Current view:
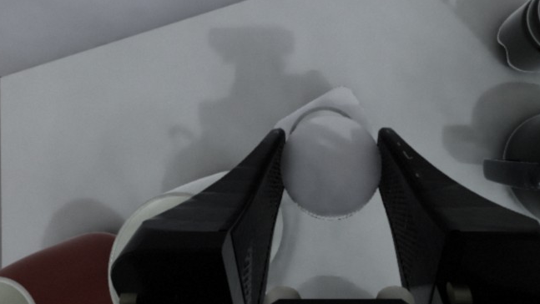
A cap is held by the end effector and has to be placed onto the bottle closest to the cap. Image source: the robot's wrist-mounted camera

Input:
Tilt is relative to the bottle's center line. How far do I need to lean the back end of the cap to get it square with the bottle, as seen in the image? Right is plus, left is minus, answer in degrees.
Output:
-5.3°

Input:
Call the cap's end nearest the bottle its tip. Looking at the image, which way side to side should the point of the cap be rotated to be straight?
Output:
Right

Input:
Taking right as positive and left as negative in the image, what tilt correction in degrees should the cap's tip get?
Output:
5.3°

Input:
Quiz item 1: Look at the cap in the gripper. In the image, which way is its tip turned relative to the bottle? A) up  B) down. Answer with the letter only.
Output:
B

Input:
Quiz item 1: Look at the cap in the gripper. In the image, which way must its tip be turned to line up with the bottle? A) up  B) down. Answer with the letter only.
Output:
A

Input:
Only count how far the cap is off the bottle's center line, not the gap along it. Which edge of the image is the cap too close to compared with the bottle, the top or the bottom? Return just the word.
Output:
bottom

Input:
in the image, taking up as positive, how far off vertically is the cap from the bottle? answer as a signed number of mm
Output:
-12.0 mm

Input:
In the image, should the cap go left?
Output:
Yes

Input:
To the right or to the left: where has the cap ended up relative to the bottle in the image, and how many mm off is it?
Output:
To the right, 3.9 mm
